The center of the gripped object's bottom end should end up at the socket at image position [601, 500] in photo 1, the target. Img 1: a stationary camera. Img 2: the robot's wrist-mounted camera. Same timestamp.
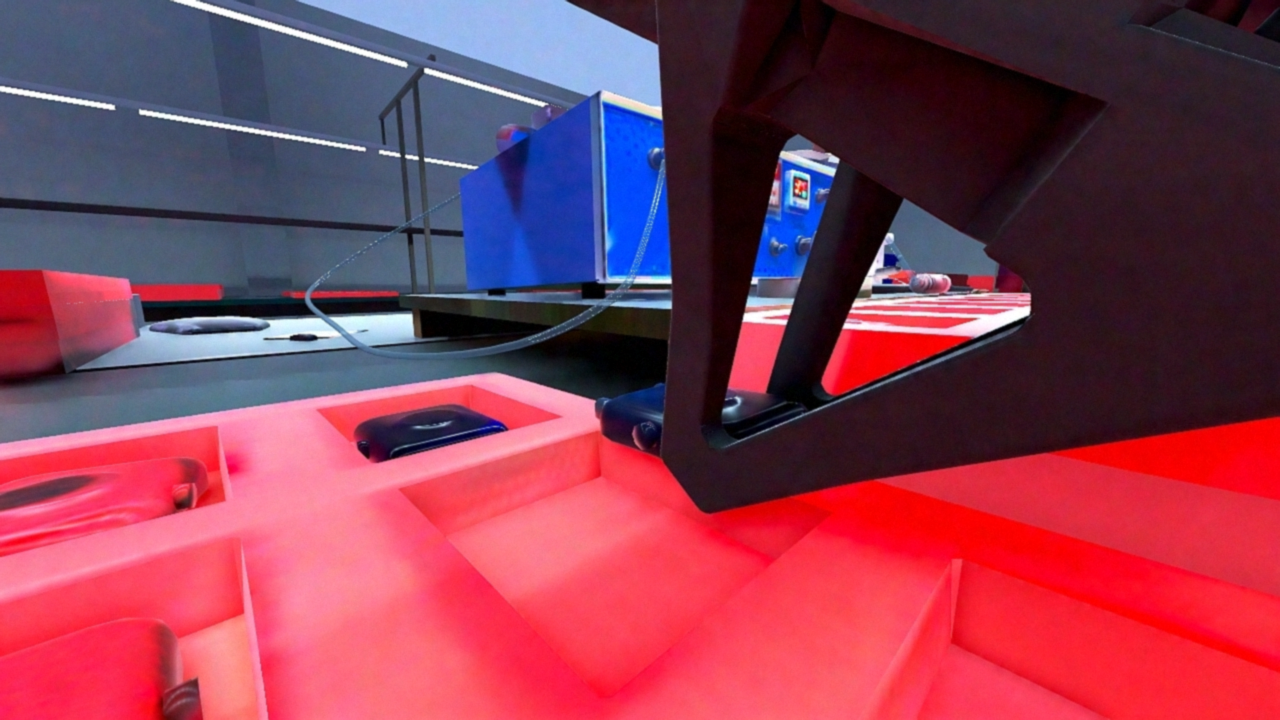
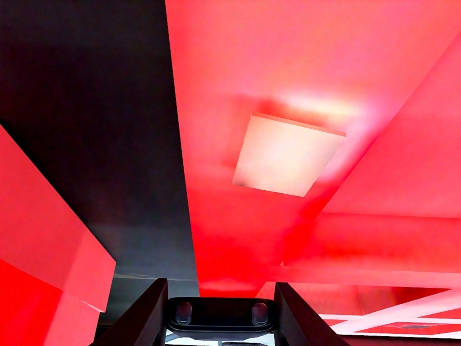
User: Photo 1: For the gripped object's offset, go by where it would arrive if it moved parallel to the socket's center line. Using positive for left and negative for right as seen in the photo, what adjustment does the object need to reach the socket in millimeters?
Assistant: +20 mm
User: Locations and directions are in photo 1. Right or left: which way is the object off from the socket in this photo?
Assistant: It's off to the right.
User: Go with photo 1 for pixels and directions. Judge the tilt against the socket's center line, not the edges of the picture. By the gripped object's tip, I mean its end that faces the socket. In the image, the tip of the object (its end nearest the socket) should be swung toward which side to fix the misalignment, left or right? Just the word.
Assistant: left
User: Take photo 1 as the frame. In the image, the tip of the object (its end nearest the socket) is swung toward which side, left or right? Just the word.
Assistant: right
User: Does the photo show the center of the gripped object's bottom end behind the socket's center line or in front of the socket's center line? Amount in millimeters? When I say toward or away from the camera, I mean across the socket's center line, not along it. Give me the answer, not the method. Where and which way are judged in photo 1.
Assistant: Behind, 29 mm
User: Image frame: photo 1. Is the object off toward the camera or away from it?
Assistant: away
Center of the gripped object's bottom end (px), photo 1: [701, 436]
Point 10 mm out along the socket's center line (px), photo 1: [600, 445]
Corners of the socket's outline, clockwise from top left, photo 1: [396, 488], [601, 429], [836, 514], [603, 707]
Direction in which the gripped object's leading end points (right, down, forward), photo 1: [0.03, 0.99, 0.17]
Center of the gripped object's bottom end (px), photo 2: [220, 305]
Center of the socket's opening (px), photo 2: [325, 302]
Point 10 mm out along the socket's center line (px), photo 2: [329, 335]
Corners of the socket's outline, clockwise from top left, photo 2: [264, 279], [454, 287], [362, 315], [244, 311]
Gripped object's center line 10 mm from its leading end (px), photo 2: [219, 338]
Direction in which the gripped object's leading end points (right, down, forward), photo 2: [0.01, -0.88, 0.47]
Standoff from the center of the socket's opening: 2 mm
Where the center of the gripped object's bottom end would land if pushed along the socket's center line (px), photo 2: [220, 300]
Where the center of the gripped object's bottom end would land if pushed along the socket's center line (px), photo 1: [701, 443]
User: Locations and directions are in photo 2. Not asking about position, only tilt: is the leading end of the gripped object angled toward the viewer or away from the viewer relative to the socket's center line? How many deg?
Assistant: Toward, 1°
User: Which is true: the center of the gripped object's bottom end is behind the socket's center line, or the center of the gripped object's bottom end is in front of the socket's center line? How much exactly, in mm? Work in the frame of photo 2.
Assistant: 0 mm
